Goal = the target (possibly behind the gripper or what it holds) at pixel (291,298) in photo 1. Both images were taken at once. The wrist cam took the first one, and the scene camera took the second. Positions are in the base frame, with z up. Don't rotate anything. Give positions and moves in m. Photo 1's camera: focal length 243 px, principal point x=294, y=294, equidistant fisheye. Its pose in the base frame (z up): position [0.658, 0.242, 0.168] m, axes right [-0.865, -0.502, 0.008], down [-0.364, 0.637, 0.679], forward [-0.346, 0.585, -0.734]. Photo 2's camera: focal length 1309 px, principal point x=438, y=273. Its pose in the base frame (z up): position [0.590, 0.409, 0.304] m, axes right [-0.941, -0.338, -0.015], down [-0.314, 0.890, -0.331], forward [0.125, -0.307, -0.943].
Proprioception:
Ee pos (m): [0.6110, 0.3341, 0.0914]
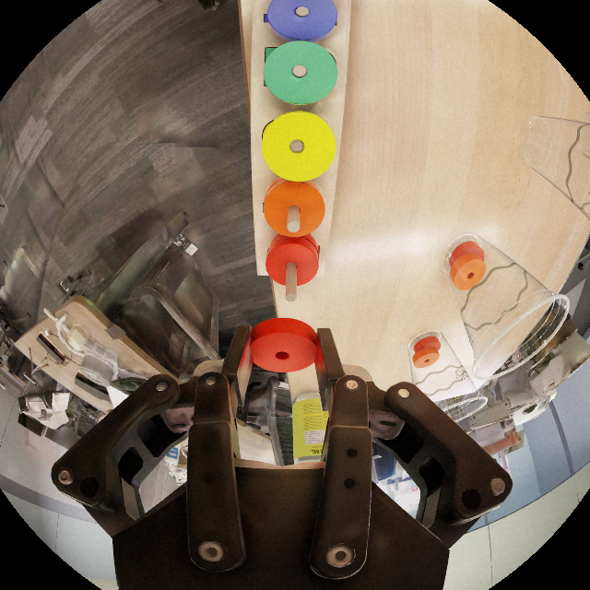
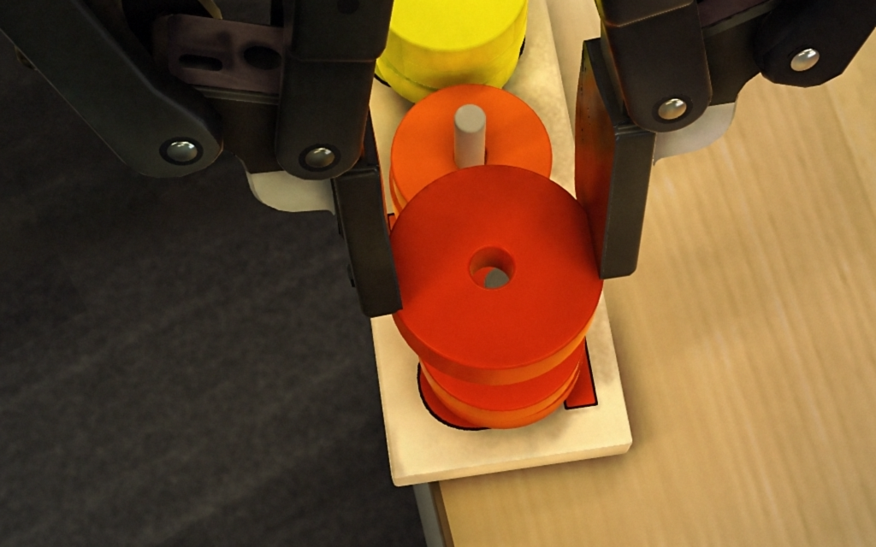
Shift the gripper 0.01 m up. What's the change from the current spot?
[0.0000, 0.0000, 0.0100]
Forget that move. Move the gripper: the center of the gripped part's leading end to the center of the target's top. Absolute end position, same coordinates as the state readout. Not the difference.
[0.6115, 0.3250, 0.0669]
